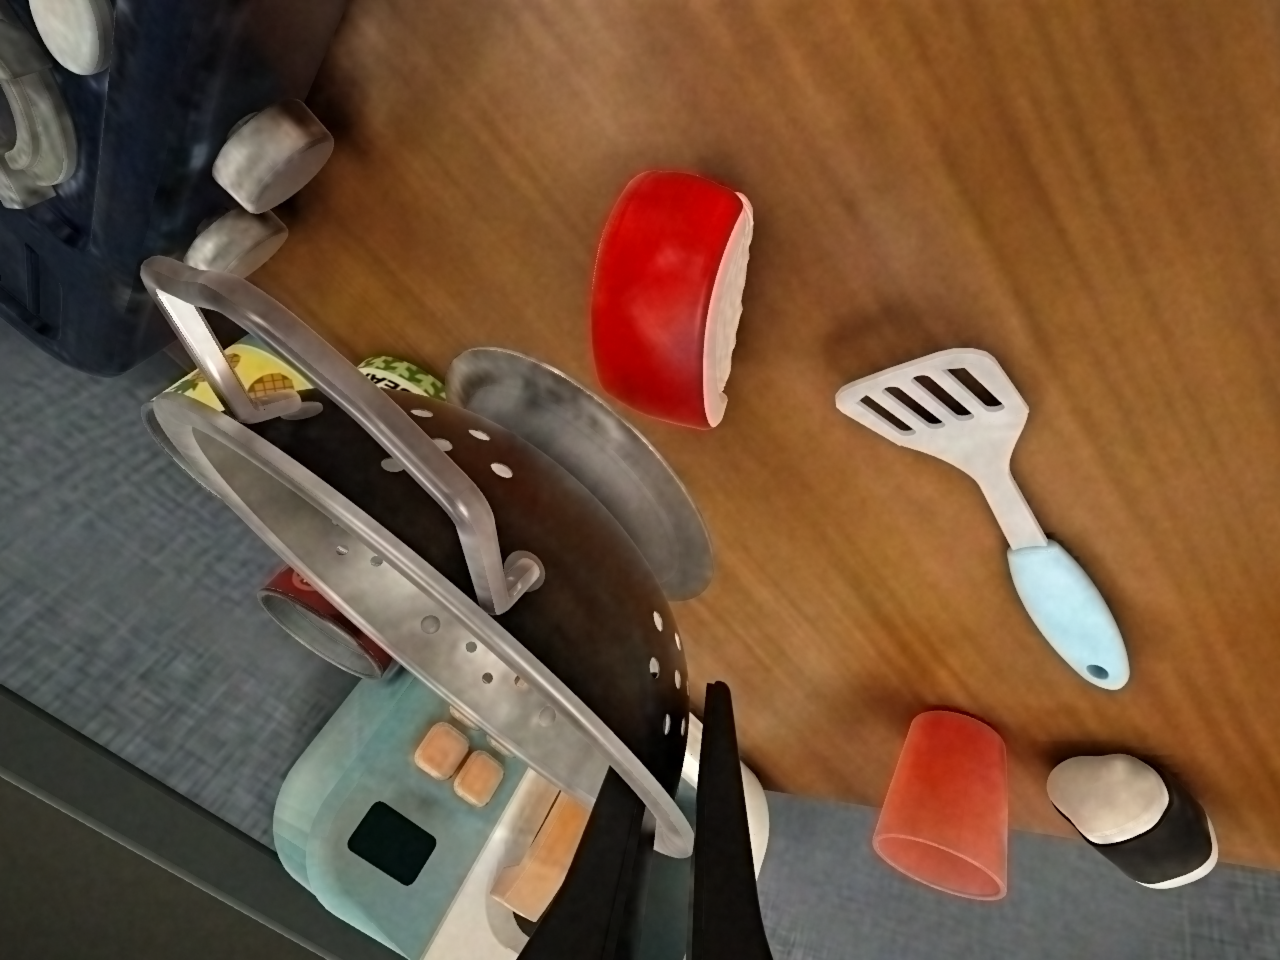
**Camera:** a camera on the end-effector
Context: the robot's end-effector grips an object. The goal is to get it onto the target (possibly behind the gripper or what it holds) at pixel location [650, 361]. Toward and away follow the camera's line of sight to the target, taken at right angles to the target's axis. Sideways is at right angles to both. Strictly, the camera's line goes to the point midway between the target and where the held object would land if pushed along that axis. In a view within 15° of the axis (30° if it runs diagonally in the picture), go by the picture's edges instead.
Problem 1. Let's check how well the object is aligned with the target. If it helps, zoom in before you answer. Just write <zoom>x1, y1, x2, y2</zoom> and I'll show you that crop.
<zoom>220, 130, 820, 730</zoom>
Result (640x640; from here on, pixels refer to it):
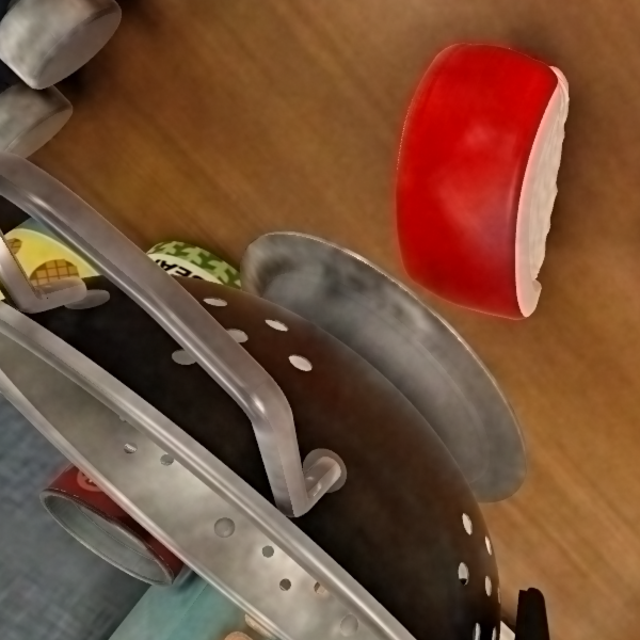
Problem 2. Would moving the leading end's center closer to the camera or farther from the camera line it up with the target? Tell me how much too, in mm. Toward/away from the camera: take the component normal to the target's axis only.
closer, 3 mm
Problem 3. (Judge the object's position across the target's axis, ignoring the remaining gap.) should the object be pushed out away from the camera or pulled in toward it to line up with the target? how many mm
pulled in toward the camera, 3 mm
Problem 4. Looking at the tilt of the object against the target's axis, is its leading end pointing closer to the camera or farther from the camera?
closer
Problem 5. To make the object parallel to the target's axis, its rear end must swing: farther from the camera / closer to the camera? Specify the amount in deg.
closer, 9°
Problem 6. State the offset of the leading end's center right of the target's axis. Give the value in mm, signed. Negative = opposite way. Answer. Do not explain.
2
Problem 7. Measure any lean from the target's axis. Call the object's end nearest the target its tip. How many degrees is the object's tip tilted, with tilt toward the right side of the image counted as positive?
6°
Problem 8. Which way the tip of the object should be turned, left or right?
It should be turned to the left.
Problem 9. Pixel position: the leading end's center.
[377, 378]
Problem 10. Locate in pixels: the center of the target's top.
[459, 246]
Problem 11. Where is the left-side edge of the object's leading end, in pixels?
[242, 261]
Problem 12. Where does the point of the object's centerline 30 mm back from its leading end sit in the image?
[255, 513]
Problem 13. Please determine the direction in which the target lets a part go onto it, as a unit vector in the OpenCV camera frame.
[0.42, -0.68, 0.60]
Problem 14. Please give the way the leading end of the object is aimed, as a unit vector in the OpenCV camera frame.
[0.57, -0.68, 0.47]
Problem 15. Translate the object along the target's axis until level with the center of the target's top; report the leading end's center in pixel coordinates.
[460, 262]
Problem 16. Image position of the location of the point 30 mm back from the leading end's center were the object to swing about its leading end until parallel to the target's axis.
[277, 519]
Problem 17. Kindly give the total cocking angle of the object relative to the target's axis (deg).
11°
